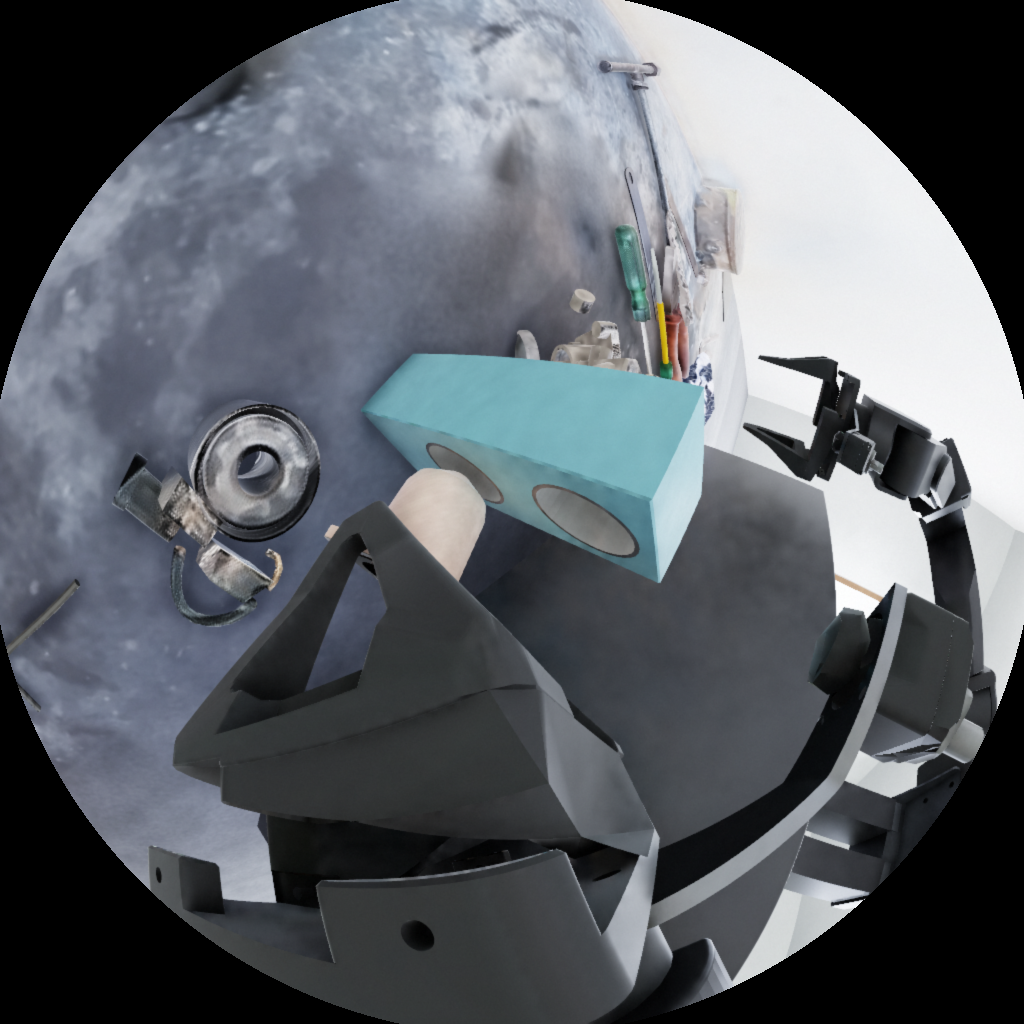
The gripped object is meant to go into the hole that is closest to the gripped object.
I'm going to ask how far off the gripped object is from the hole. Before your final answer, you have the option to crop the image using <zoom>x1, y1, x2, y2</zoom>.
<zoom>340, 380, 550, 590</zoom>
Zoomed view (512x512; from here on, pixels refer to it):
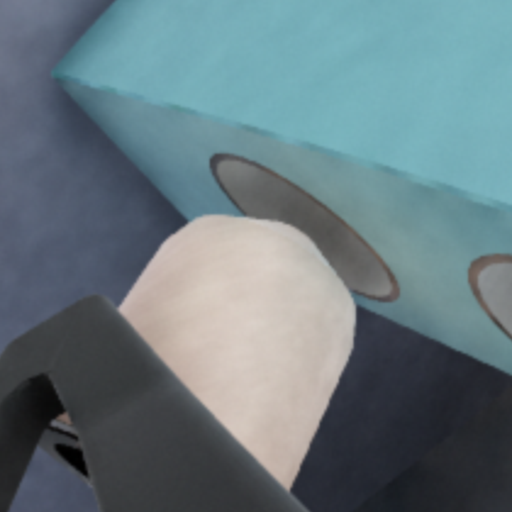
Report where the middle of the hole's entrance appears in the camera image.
(302,230)
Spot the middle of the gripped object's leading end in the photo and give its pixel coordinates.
(289,241)
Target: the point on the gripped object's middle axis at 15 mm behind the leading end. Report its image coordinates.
(241,325)
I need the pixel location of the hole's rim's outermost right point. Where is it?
(387,295)
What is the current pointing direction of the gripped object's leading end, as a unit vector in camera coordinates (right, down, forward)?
[0.38, -0.81, 0.44]
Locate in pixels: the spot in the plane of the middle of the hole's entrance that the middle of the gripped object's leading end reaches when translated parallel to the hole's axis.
(306,219)
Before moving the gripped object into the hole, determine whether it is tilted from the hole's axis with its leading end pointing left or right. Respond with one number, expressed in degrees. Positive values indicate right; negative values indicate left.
-6
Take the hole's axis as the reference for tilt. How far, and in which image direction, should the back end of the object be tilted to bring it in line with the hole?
6° to the left
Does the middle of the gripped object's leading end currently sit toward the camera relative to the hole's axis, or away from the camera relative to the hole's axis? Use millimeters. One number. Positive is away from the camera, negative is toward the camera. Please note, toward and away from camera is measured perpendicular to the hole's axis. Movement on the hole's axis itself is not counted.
-7
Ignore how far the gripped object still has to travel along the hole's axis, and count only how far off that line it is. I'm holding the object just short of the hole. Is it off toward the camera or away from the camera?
It's off toward the camera.
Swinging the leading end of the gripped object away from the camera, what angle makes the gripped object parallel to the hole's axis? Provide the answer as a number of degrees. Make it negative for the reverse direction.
-13
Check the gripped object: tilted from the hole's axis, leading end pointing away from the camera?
yes
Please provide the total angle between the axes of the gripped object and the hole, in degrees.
15 deg
